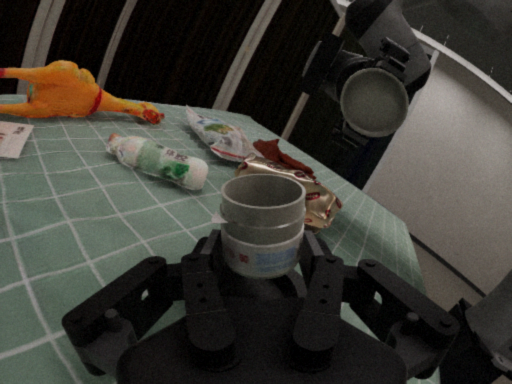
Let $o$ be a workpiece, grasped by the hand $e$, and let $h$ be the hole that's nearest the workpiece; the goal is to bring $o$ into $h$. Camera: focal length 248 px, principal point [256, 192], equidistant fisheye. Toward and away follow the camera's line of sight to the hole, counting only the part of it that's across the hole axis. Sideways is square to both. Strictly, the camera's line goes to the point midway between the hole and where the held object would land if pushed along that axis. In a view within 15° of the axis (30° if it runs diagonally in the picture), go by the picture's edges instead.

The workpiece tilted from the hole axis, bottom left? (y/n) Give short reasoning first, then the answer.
Bottom at [261, 255]
30 mm back along its center line: [262, 214]
If it were straight, that would be at [285, 218]
The difference has a component of 20.7 px left
At about 1.74 px/mm, that's 20.7 / 1.74 = 11.9 mm
Its top leans asin(11.9 / 30) = 23° that way, so its bottom points right
Answer: No

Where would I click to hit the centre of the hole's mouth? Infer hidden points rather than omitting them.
[266, 285]

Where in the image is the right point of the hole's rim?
[296, 304]

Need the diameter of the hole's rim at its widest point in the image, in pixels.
73 px

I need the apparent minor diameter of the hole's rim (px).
46 px

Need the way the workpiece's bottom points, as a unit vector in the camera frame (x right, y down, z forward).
[-0.01, 0.91, 0.41]

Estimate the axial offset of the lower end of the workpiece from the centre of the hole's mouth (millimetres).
21.8 mm

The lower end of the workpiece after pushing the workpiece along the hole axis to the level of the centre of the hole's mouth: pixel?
[246, 277]

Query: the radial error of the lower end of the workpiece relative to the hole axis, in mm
15.1 mm

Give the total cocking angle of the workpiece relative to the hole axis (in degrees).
26 degrees
